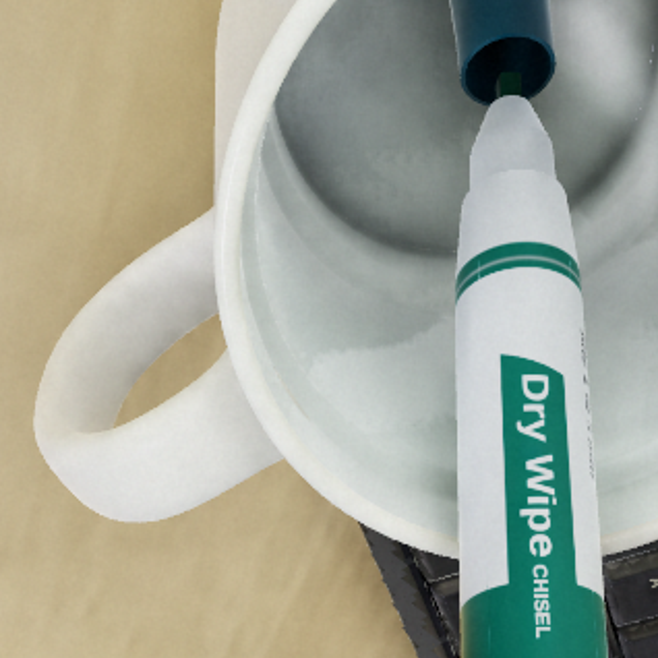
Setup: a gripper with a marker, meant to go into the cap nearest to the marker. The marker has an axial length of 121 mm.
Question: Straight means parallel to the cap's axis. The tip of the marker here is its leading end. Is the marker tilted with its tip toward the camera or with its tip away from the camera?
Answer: It's tilted 2° with its tip away from the camera.
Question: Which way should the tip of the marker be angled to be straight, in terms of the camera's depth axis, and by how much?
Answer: Toward the camera, 2°
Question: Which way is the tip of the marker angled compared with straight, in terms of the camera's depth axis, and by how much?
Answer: Away from the camera, 2°
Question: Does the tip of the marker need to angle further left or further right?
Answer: Further left
